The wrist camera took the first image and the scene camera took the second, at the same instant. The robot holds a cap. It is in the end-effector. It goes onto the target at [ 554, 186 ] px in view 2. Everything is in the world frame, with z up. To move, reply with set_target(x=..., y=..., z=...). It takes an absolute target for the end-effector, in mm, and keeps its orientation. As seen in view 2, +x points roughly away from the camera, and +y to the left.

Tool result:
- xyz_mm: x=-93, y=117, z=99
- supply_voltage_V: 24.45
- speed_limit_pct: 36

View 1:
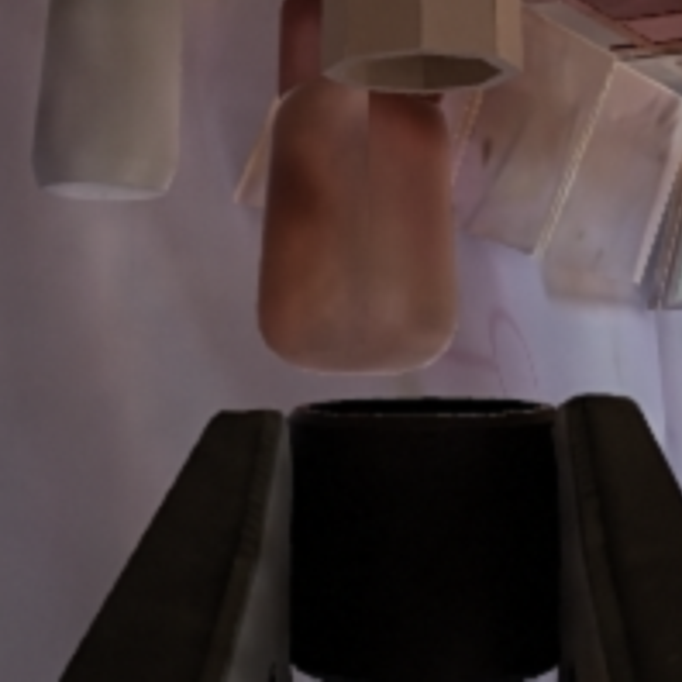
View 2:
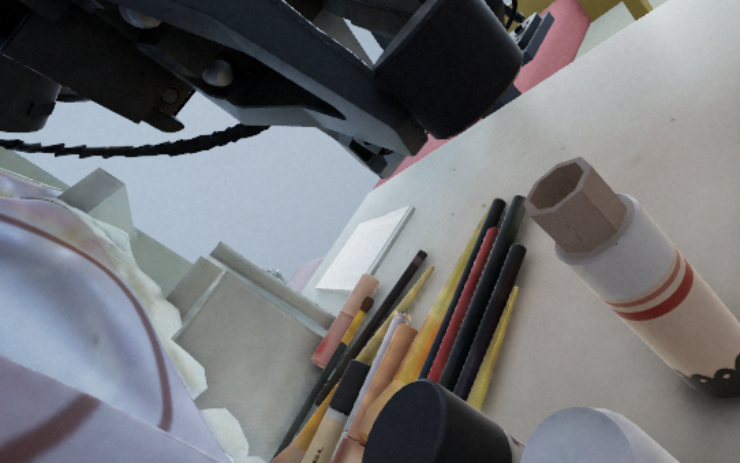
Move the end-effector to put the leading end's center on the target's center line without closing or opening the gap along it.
set_target(x=-92, y=118, z=99)
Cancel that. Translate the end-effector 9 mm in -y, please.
set_target(x=-93, y=108, z=99)
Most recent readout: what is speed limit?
36%
